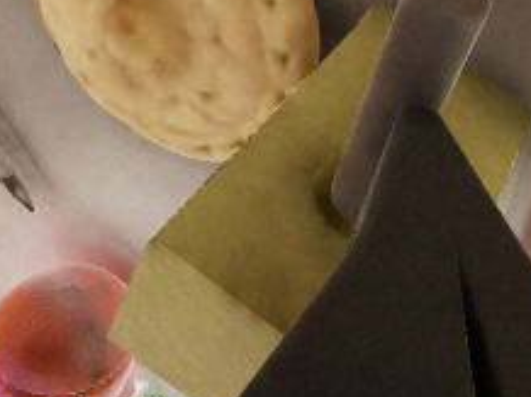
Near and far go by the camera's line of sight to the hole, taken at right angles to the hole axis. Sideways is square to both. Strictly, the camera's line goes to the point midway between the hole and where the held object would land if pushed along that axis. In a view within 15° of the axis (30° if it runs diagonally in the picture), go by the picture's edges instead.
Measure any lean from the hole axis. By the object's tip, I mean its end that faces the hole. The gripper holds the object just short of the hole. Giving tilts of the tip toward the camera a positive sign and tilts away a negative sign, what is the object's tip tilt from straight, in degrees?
-7°
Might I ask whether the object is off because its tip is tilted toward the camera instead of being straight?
No
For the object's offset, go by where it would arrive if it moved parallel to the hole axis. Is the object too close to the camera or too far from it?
Too close
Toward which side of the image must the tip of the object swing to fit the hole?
Left
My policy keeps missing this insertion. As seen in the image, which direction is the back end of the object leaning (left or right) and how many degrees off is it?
Left, 8 degrees
